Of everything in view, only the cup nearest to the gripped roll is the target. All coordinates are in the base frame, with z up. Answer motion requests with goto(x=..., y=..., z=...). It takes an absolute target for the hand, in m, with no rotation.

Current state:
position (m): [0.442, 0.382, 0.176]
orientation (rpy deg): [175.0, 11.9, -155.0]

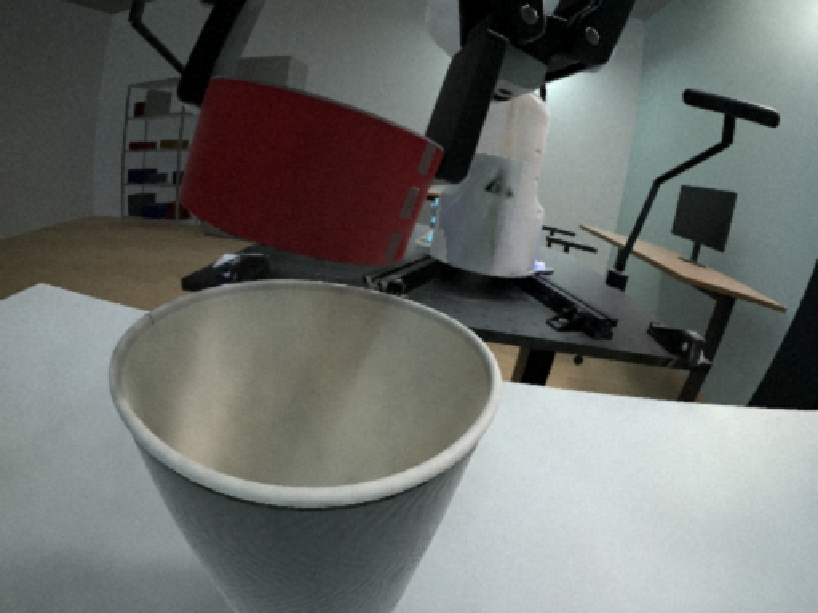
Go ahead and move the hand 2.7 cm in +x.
goto(x=0.469, y=0.382, z=0.176)
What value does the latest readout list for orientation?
[175.0, 11.9, -155.0]
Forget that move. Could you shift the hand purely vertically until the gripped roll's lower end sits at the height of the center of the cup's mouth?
goto(x=0.442, y=0.382, z=0.150)
